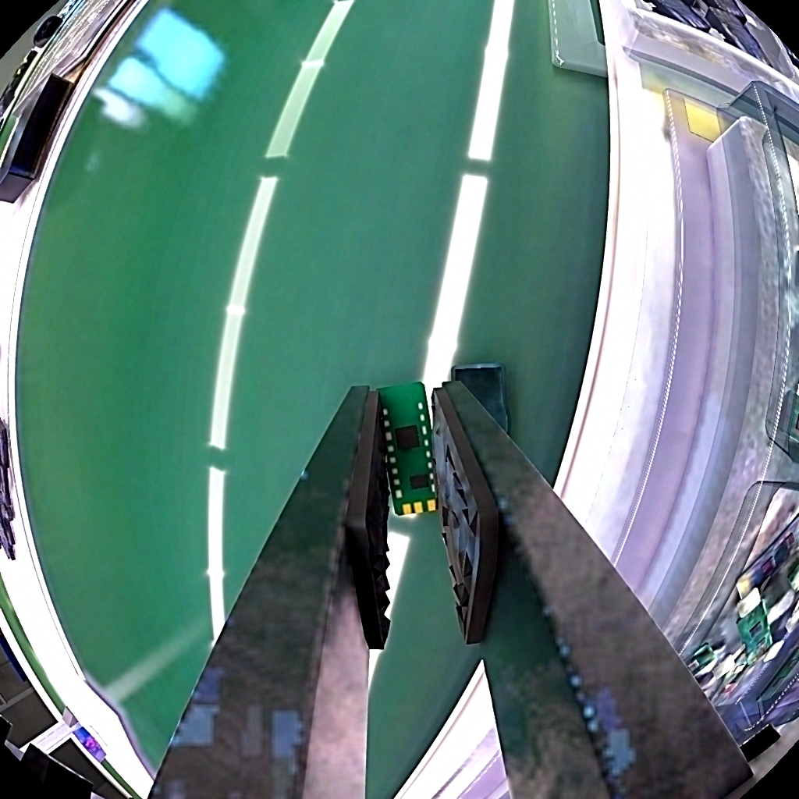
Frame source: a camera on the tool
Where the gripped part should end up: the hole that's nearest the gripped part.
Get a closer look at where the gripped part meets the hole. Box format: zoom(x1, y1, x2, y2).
zoom(320, 320, 600, 600)
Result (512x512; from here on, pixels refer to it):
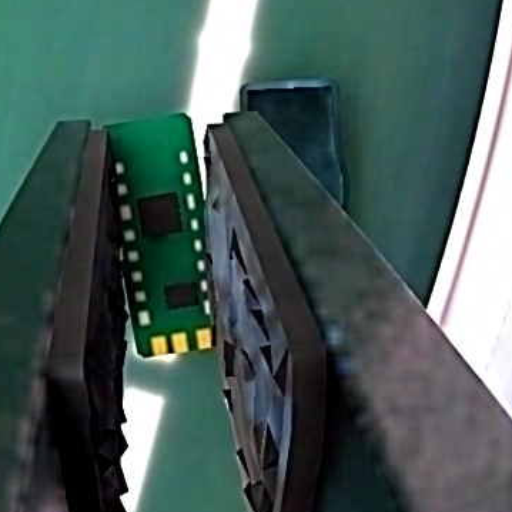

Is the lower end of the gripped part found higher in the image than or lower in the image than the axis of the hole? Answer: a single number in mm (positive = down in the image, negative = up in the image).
2

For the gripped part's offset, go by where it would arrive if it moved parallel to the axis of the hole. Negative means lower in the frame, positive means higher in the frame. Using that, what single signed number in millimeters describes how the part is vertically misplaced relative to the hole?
-2 mm

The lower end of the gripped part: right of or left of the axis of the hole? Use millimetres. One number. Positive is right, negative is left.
-15

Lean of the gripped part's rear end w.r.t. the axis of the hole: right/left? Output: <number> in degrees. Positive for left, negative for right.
-14

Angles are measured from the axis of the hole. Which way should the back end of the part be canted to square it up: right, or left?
It should be canted left.
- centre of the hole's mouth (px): (293, 190)
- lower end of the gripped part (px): (163, 237)
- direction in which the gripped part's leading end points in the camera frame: [0.00, -0.03, 1.00]

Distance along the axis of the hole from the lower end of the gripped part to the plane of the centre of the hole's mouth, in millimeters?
Hard to tell when looking along the axis: probably 17 to 28 mm. A side view would settle it.
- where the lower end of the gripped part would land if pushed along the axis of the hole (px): (197, 203)
